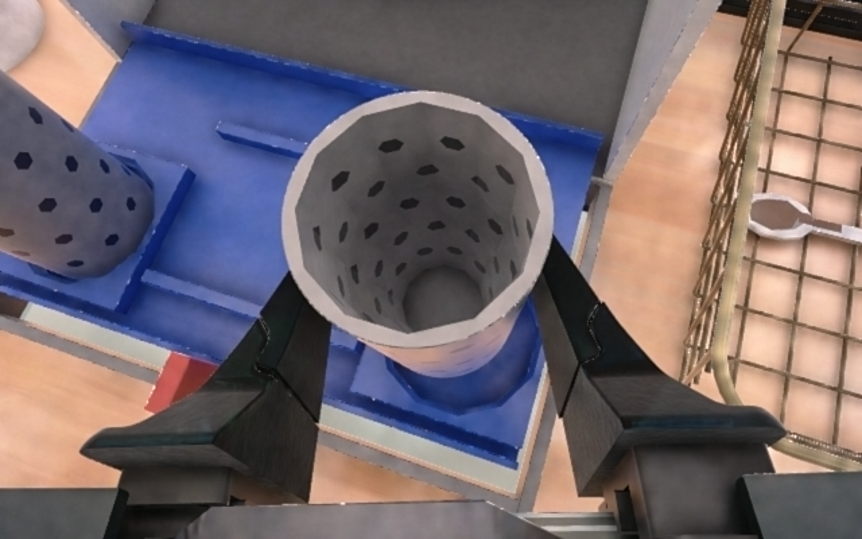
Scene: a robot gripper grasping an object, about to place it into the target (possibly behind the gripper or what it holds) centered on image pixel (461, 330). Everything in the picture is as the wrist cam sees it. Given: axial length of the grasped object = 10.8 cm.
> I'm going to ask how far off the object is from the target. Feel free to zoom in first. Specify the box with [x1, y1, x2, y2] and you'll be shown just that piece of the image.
[260, 90, 670, 500]
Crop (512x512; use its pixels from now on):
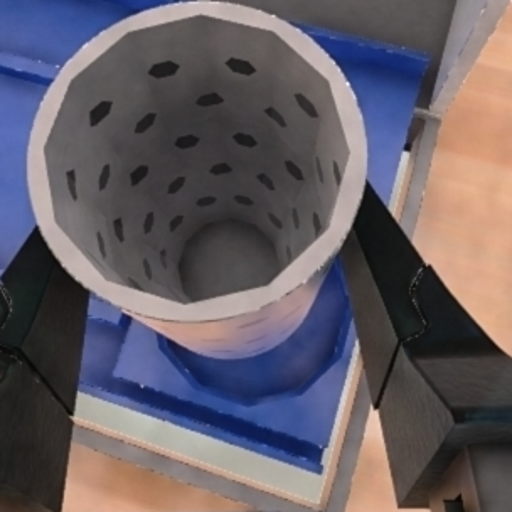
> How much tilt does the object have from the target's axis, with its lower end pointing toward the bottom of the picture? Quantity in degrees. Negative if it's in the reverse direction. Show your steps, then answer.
Lower end at (229, 269)
50 mm back along its center line: (218, 233)
If it were straight, that would be at (220, 224)
The difference has a component of 9.1 px toward the bottom of the picture
At about 3.72 px/mm, that's 9.1 / 3.72 = 2.4 mm
Its top leans asin(2.4 / 50) = 3° that way, so its lower end points toward the top of the picture
Final answer: -3
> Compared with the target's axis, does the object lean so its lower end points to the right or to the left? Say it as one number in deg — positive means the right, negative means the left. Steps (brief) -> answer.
Lower end at (229, 269)
50 mm back along its center line: (218, 233)
If it were straight, that would be at (220, 224)
The difference has a component of 2.1 px to the left
At about 3.89 px/mm, that's 2.1 / 3.89 = 0.5 mm
Its top leans asin(0.5 / 50) = 1° that way, so its lower end points to the right
Final answer: 1
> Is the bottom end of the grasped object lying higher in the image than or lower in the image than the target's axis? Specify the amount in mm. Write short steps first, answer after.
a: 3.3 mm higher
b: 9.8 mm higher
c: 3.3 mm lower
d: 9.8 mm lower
Lower end at (229, 269), target at (251, 300)
Gap along the axis ≈ 3.5 mm
Pushed straight in, it lands at (229, 272)
Its miss has a component of 28.7 px toward the top of the picture
Scale that way ≈ 2.94 px/mm
Offset = 28.7 / 2.94 = 9.8 mm
Final answer: b
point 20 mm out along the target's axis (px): (250, 288)
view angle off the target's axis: 11°
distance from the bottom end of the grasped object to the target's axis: 12.0 mm
